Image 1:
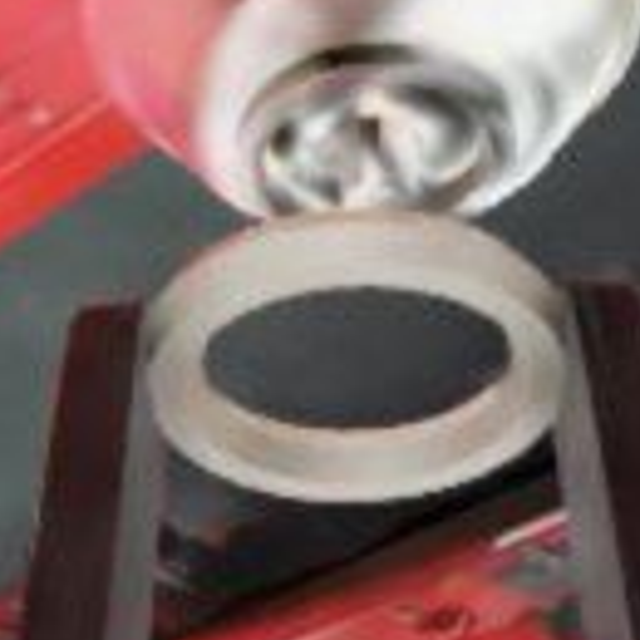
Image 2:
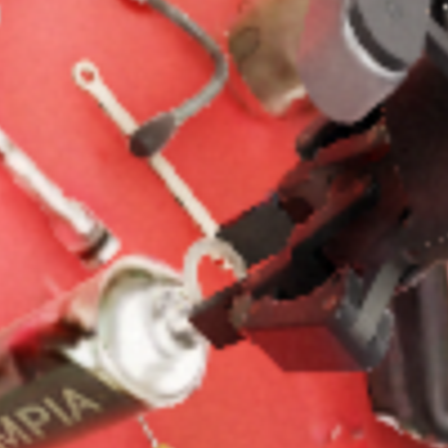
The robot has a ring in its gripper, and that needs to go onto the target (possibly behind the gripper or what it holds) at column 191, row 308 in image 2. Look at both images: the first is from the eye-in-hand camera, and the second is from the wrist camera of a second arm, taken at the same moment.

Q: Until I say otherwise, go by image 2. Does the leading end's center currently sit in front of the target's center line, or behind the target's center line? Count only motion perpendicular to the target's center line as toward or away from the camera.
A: Behind
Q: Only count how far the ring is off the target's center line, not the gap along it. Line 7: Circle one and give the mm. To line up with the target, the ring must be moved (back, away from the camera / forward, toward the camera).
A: Forward, toward the camera, 2.5 mm
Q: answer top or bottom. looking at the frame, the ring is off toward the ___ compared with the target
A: top
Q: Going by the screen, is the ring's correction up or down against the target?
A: The correction is down on the screen.
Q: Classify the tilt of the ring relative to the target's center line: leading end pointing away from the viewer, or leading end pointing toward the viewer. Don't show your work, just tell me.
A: Toward
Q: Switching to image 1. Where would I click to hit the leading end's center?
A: (356, 338)
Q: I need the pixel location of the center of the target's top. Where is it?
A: (381, 204)
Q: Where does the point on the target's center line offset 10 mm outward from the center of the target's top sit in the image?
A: (388, 289)
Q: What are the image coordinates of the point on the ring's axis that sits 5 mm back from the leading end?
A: (357, 387)
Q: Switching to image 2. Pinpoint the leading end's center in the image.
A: (215, 289)
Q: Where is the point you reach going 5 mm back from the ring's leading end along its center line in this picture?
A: (223, 285)
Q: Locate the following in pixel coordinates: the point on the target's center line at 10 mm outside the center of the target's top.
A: (206, 300)
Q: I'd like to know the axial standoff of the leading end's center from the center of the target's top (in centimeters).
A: 1.46 cm
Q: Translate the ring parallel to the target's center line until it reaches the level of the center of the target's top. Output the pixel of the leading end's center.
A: (192, 301)
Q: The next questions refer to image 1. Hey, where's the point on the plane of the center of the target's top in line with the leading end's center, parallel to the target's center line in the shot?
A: (348, 211)
